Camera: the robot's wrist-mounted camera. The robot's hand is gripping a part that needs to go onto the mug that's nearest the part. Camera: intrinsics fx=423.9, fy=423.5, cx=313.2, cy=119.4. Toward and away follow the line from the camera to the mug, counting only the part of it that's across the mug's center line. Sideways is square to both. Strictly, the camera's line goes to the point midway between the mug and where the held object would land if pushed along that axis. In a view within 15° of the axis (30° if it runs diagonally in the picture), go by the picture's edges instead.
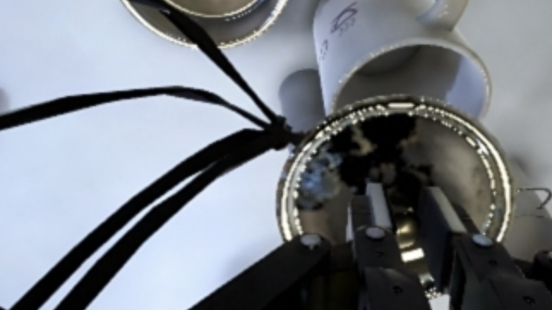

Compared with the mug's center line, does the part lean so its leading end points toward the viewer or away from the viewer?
Away
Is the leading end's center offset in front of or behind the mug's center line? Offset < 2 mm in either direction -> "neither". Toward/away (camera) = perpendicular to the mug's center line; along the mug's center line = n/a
Behind
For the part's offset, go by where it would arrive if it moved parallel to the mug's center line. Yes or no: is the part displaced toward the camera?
No
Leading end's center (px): [392, 206]
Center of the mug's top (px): [409, 112]
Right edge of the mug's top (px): [492, 84]
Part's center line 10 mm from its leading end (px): [396, 219]
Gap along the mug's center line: 49 mm
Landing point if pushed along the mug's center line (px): [371, 131]
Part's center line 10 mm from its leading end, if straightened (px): [398, 225]
